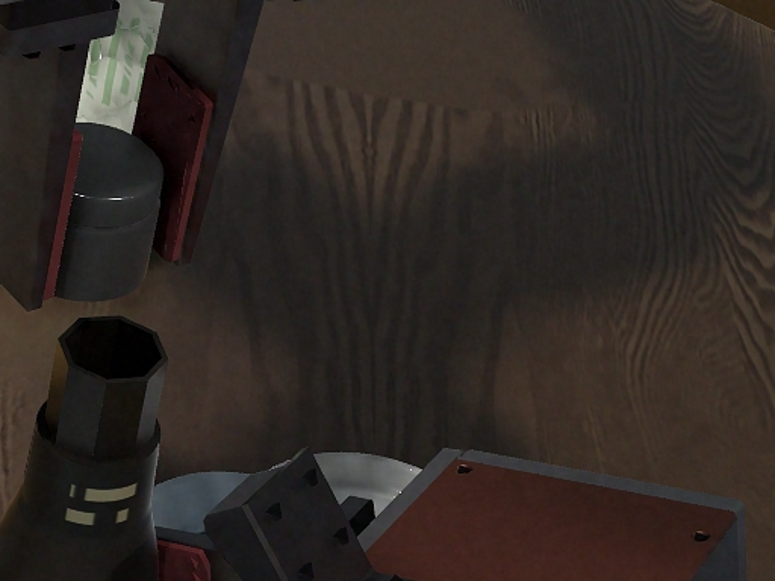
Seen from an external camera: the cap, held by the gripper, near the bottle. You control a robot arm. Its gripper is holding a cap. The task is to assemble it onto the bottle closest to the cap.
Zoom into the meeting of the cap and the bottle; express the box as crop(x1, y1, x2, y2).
crop(0, 90, 460, 550)
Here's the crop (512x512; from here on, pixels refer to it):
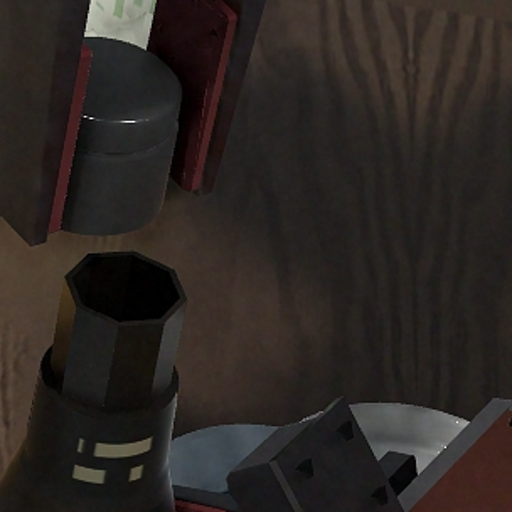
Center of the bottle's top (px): x=125, y=287
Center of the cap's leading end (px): x=85, y=187
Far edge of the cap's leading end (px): x=94, y=143
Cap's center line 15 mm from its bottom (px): x=96, y=126
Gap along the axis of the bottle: 30 mm
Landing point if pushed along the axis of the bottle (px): x=66, y=304
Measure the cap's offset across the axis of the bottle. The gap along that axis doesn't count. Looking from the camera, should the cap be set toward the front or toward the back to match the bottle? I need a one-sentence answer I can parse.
It should be set toward the back.
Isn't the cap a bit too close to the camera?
Yes
